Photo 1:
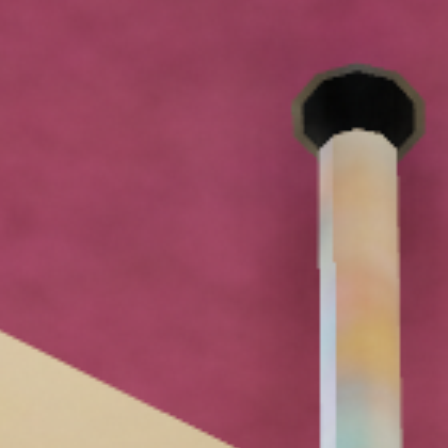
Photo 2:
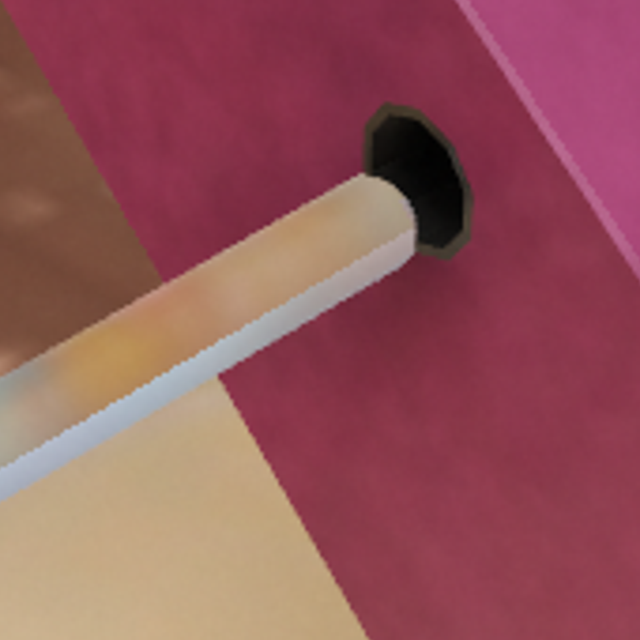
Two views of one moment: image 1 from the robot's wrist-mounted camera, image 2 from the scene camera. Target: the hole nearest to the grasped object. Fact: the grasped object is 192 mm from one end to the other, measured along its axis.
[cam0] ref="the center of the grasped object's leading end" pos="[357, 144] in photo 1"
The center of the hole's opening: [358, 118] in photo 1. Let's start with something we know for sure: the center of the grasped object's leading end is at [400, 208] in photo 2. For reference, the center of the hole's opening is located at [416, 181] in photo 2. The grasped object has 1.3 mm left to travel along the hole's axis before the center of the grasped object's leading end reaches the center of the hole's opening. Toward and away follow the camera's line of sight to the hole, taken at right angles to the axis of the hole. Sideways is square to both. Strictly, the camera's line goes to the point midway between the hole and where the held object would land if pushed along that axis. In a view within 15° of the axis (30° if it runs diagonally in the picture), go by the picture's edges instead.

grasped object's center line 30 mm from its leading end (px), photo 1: [360, 425]
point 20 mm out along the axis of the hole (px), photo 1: [358, 281]
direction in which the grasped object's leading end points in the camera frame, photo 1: [0.03, -0.81, 0.58]
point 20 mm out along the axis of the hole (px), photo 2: [174, 291]
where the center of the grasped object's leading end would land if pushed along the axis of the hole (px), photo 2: [414, 201]
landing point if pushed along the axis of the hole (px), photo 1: [357, 134]

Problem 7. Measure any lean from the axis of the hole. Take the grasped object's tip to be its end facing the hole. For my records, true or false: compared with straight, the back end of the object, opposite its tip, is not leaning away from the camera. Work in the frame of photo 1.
False

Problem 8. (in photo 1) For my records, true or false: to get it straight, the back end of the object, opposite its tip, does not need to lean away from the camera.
True

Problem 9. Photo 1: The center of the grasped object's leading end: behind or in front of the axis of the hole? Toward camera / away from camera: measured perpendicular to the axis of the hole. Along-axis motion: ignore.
behind

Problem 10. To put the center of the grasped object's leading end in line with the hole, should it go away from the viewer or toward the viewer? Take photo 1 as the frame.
toward

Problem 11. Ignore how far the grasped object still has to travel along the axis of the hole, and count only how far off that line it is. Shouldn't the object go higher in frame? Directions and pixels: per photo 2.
Yes
